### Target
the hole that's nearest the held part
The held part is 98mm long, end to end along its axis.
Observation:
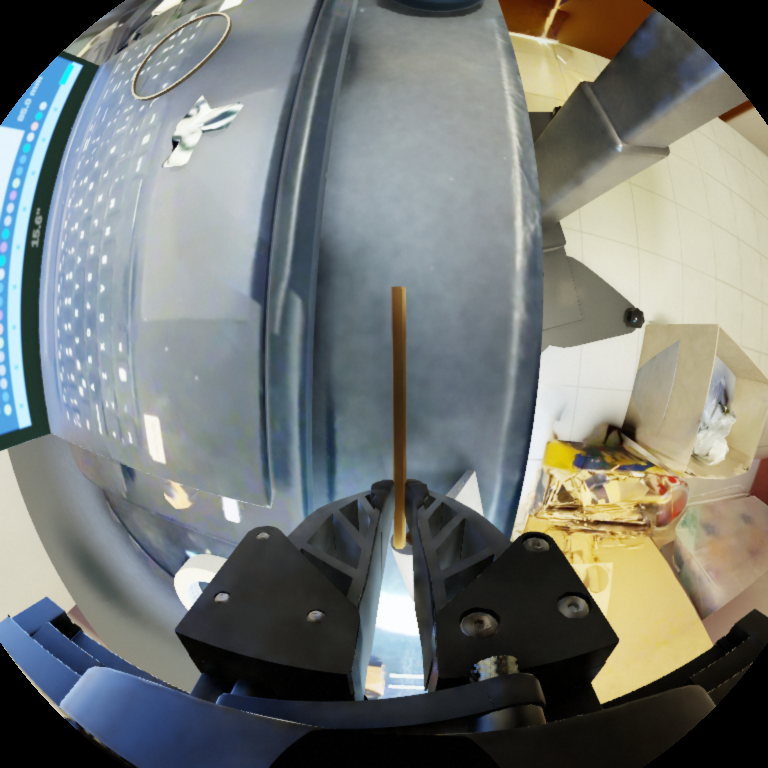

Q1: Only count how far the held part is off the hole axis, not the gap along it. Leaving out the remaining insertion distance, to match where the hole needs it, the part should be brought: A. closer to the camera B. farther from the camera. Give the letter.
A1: B

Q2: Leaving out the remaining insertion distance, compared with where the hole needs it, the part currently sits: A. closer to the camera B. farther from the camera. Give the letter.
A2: A

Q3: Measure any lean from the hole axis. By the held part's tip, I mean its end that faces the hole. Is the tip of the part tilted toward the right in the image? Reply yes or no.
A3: no

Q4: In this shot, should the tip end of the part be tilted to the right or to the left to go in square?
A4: It should be tilted to the right.

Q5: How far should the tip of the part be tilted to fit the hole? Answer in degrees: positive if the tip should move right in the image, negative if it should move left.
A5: +15°

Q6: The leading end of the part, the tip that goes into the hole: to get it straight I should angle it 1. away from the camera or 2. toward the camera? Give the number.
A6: 2

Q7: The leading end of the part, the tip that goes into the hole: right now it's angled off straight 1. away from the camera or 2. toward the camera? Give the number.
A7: 1

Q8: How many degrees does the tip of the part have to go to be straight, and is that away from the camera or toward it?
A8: 3°, toward the camera

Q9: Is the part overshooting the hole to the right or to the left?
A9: left

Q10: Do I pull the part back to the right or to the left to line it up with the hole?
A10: right
